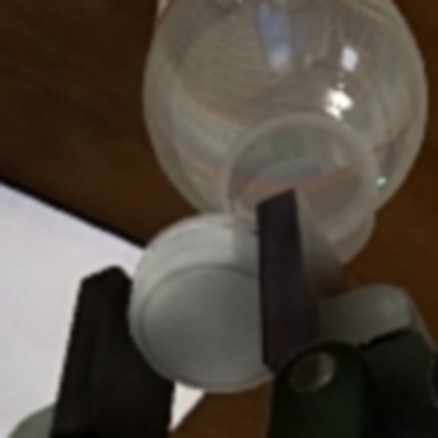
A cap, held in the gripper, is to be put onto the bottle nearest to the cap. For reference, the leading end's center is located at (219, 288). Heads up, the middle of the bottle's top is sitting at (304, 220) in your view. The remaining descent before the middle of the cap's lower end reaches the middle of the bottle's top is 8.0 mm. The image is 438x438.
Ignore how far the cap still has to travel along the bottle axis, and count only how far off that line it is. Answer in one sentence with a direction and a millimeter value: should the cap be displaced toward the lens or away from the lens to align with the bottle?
It should be displaced 7.3 mm toward the lens.
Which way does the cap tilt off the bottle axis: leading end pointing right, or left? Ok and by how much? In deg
2.8° right
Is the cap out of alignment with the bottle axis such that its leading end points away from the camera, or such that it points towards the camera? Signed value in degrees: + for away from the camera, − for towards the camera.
6.5
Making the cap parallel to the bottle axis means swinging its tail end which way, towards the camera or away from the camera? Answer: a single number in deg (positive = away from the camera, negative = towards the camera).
6.5
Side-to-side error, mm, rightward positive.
-15.1 mm
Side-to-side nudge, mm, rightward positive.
15.1 mm
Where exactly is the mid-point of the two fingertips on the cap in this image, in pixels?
(215, 273)
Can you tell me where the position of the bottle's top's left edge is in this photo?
(231, 224)
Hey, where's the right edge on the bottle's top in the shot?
(376, 215)
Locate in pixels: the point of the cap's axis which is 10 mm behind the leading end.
(215, 323)
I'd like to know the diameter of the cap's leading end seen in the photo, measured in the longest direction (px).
170
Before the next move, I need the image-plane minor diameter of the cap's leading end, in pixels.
141
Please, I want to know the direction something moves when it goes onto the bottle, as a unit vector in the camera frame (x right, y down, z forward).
[0.05, -0.62, 0.78]
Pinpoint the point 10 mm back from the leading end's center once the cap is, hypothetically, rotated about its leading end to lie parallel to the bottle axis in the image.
(219, 328)
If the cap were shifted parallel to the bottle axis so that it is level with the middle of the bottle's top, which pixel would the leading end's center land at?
(219, 259)
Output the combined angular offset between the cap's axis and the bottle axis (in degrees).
7.0
